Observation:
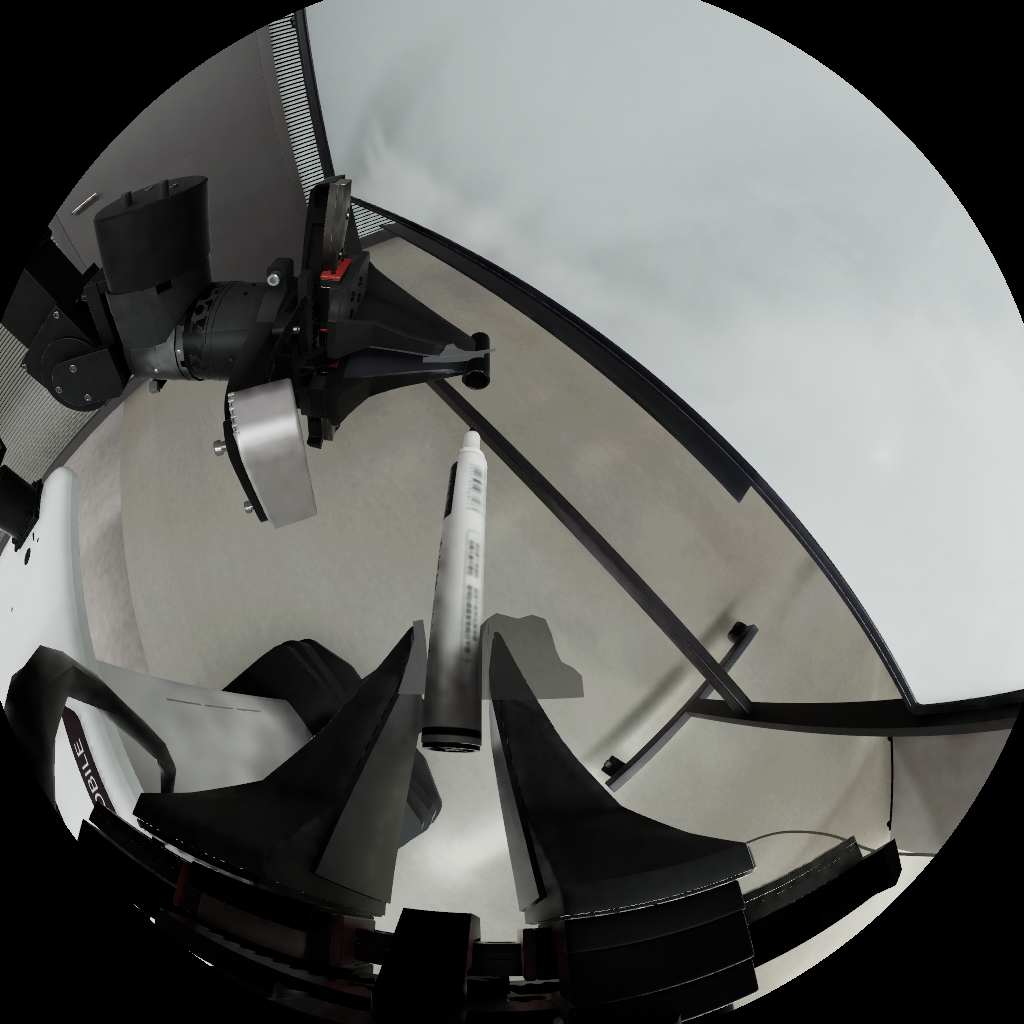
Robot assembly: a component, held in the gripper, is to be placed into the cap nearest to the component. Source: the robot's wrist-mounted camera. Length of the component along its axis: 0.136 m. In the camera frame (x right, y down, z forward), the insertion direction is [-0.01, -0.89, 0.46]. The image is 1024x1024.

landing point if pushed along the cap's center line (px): (476, 382)
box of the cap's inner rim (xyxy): [465, 372, 487, 388]
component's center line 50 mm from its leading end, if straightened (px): (467, 523)
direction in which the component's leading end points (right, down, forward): [-0.02, -0.74, 0.67]

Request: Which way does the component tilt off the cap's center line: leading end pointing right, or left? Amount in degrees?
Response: right, 1°
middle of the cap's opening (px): (476, 380)

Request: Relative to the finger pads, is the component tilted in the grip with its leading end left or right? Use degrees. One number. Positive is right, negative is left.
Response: 0
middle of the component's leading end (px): (473, 427)

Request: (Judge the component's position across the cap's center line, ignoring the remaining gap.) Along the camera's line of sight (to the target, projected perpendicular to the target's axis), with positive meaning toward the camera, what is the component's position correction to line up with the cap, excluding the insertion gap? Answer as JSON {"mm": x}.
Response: {"mm": 1.6}

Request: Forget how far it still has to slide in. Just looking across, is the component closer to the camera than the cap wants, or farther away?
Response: farther away

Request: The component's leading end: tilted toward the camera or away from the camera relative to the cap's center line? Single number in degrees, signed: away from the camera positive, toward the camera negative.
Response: 14
